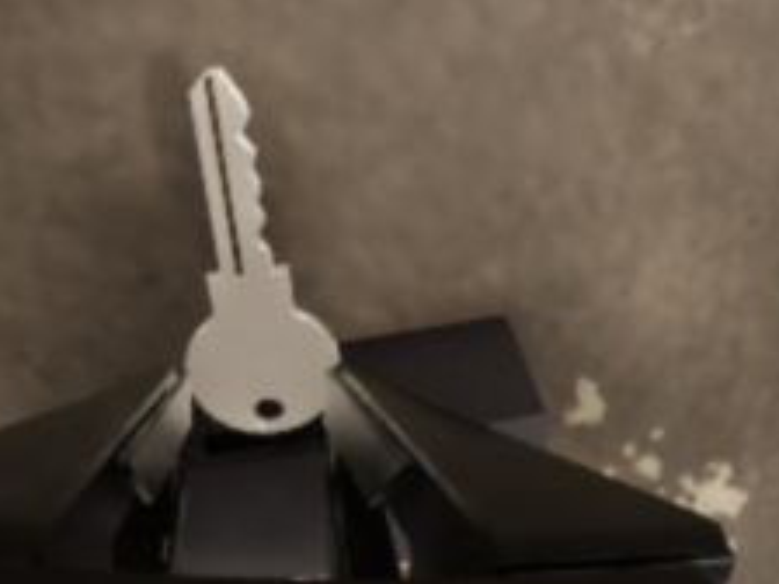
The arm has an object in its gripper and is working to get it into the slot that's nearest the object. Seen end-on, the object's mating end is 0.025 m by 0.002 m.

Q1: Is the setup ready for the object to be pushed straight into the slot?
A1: Not yet. Swing the object's tail end 4.0° left and 5.7° towards the camera, pivoting on its leading end. Shift the object 7.4 mm away from the camera. Then guide it straight in.
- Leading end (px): (273, 430)
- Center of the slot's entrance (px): (275, 435)
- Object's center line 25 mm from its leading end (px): (251, 302)
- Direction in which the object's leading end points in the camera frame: [0.15, 0.86, 0.49]
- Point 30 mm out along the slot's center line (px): (241, 303)
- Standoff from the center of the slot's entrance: 8.2 mm
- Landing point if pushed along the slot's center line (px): (281, 463)
